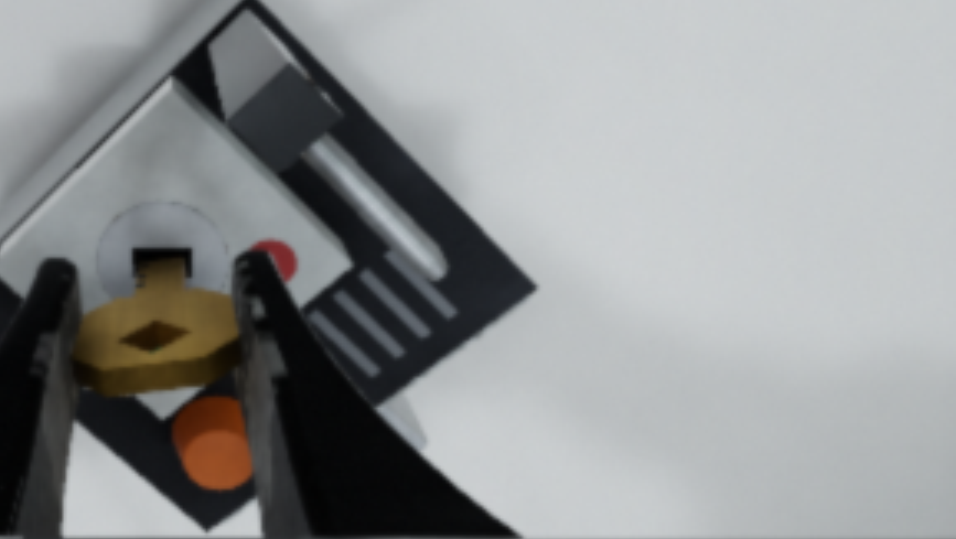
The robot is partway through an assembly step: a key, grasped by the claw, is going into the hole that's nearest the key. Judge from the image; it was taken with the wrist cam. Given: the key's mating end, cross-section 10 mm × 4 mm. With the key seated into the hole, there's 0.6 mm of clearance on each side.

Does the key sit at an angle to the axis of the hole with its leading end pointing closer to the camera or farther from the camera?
farther
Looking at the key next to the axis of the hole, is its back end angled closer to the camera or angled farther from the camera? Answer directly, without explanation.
closer
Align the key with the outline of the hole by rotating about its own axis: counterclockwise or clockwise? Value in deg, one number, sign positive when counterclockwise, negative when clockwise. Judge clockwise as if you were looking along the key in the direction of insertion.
-8.2
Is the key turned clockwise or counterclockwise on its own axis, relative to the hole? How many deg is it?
counterclockwise, 8.2°
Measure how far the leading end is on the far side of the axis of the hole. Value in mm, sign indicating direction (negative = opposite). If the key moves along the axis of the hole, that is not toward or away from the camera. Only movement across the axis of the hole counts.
0
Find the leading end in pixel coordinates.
(162, 264)
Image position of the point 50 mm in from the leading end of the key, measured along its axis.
(155, 366)
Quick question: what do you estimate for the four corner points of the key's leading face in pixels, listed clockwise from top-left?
(141, 260), (181, 255), (183, 267), (143, 272)
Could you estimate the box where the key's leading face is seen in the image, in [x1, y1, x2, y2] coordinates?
[141, 255, 183, 272]
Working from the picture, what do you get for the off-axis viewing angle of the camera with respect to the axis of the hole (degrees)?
25.4°
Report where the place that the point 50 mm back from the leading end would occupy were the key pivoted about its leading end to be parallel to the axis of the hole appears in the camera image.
(156, 396)
